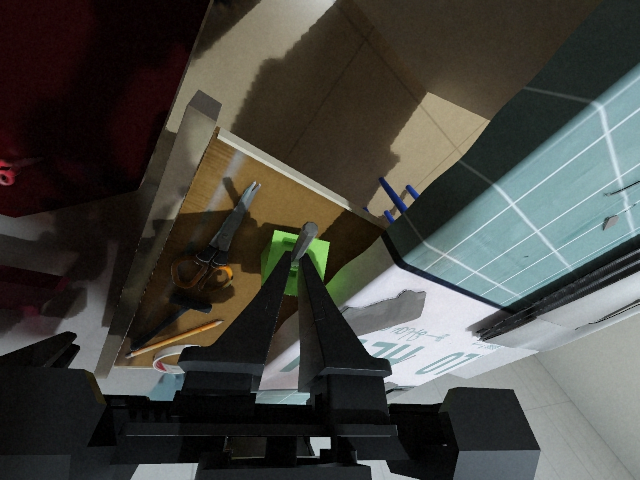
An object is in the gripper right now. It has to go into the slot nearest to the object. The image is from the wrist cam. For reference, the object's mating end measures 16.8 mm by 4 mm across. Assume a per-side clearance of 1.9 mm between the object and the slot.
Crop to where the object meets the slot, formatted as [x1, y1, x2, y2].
[230, 210, 330, 310]
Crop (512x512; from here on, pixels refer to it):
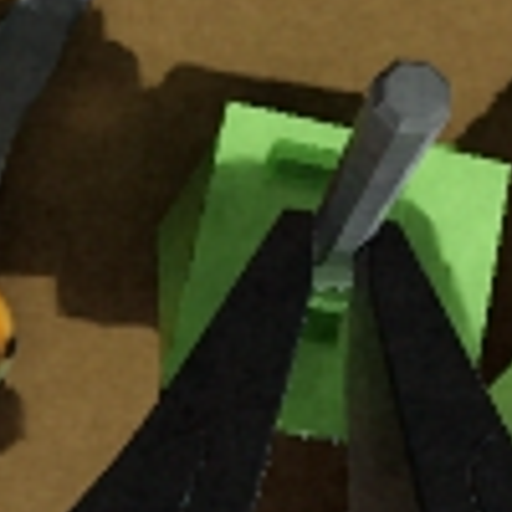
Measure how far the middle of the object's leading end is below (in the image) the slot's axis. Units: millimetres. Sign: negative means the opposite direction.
-1
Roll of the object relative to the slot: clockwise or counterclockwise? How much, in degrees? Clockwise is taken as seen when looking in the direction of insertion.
10.1 degrees counterclockwise
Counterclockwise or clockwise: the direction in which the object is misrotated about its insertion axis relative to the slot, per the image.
counterclockwise
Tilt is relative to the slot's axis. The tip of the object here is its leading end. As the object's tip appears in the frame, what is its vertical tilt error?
Tip tilted down
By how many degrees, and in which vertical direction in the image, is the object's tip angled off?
4.2° down
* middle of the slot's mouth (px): (291, 315)
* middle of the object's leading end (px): (308, 290)
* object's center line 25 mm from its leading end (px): (328, 255)
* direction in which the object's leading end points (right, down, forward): [-0.22, 0.29, 0.93]
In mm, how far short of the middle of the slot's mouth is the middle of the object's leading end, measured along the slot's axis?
Can't tell exactly from nearly end-on: probably 23 to 46 mm. A look from the side would help.
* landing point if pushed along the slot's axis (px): (292, 312)
